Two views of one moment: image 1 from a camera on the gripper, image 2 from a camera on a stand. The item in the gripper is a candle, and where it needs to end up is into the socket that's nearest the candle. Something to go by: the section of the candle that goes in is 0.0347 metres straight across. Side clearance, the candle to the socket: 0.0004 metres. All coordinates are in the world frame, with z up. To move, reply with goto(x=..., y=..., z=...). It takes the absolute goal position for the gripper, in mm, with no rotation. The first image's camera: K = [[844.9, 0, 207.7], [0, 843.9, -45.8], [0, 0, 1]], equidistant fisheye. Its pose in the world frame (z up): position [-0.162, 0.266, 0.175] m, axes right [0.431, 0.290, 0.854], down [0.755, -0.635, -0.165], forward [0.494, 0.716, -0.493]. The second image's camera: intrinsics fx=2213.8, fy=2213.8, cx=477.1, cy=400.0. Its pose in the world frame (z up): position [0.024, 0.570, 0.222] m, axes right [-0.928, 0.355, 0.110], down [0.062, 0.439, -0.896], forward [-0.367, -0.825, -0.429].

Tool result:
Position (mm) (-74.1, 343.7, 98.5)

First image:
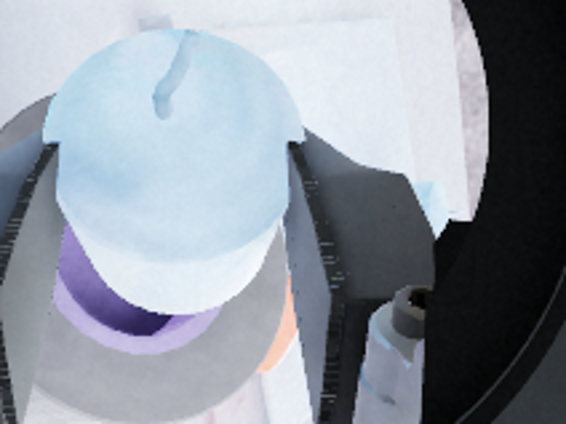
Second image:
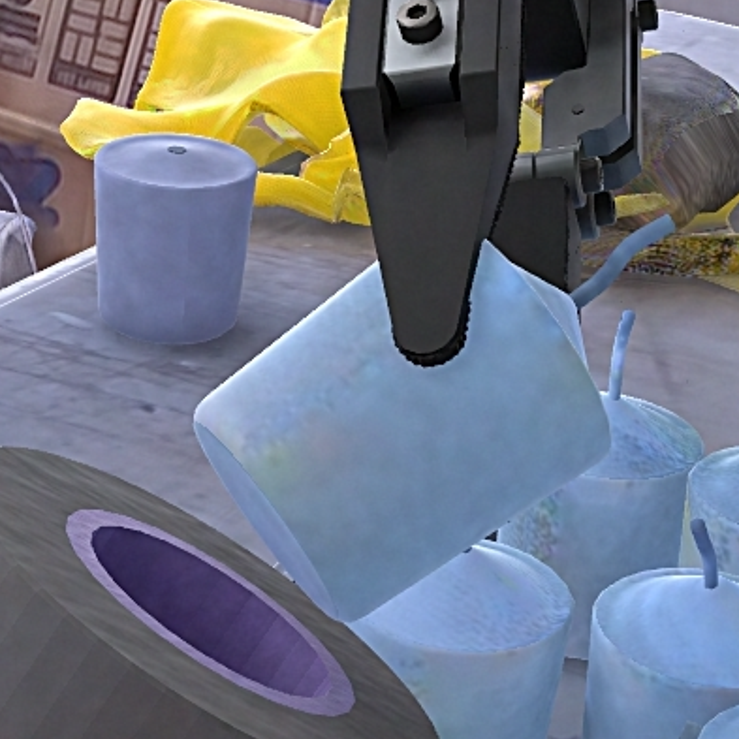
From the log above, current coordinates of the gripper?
(-74.1, 343.7, 98.5)
